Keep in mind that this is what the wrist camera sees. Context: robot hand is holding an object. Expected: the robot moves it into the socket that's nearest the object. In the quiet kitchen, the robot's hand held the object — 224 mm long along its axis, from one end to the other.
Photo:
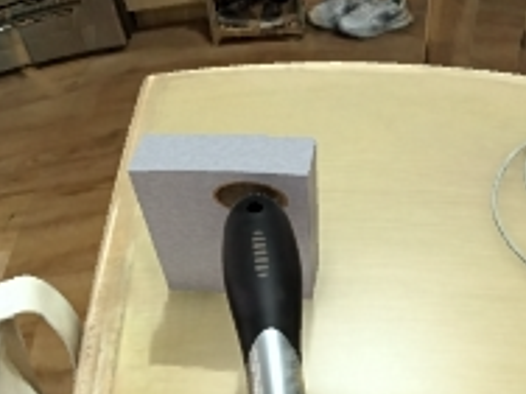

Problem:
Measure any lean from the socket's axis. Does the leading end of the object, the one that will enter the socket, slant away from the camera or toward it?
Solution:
away
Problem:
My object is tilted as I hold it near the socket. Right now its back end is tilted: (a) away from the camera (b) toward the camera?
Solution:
b
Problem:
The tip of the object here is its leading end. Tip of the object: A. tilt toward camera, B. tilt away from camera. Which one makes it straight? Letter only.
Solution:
A
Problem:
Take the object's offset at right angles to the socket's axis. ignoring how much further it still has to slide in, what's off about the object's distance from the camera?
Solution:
it's too close
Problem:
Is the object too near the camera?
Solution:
Yes
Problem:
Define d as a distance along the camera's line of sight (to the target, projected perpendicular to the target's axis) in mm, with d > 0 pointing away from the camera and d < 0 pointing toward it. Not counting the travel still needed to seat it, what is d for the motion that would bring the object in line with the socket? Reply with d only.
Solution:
5.1
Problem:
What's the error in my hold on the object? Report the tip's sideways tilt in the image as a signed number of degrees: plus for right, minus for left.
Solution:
-15°
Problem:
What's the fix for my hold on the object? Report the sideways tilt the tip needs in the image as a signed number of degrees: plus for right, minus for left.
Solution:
15°
